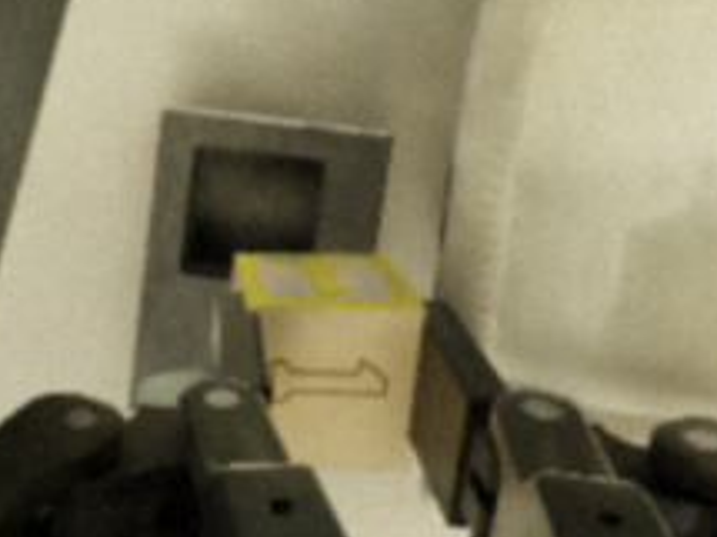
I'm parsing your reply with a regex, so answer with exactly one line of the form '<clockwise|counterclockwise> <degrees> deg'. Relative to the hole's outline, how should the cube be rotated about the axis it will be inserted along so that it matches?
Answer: clockwise 5 deg
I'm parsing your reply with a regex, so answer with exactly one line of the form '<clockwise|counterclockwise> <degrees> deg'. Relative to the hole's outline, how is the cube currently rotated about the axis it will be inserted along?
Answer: counterclockwise 5 deg
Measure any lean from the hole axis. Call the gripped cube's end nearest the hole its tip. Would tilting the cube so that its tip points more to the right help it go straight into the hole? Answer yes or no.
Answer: yes
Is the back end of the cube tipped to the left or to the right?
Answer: right
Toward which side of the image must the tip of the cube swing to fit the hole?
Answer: Right
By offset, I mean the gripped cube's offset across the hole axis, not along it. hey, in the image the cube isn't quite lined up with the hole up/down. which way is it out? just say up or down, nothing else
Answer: down
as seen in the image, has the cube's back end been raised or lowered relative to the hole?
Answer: it's been lowered.
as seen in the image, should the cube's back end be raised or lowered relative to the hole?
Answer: it should be raised.
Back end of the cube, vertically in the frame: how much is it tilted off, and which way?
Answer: 8°, down
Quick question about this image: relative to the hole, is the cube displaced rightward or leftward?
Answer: It's displaced rightward.
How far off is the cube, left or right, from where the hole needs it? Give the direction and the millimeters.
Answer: 14 mm right
